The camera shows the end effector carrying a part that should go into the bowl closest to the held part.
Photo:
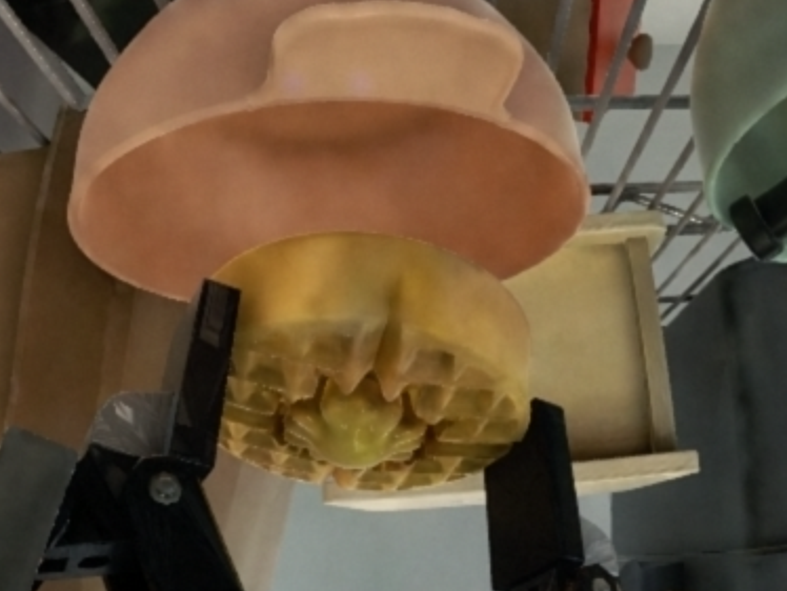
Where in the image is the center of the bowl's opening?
(330, 238)

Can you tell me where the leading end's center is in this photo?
(362, 336)

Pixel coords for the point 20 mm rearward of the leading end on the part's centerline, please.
(355, 415)

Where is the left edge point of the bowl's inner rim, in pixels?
(91, 253)

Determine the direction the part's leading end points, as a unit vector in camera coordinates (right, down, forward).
[0.08, -0.81, 0.58]

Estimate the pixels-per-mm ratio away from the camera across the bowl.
1.7

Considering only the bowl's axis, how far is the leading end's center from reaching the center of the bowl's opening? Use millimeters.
23.6 mm

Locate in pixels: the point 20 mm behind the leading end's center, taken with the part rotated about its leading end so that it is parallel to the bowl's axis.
(367, 426)

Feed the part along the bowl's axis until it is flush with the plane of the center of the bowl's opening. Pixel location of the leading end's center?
(357, 238)

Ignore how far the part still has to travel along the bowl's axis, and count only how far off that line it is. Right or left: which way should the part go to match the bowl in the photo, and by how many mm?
Left, 6.2 mm

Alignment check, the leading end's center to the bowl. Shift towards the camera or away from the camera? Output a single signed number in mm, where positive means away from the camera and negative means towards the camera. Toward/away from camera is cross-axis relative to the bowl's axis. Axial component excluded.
-0.8

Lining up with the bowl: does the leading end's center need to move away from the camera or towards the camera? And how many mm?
0.8 mm towards

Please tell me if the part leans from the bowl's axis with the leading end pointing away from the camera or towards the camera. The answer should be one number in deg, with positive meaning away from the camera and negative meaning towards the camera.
20.1

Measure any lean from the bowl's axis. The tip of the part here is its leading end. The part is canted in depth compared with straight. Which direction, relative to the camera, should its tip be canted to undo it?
Toward the camera

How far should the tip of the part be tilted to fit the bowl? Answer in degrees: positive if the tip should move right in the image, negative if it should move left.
-7.4°

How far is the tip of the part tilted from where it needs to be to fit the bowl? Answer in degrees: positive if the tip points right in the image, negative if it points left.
+7.4°
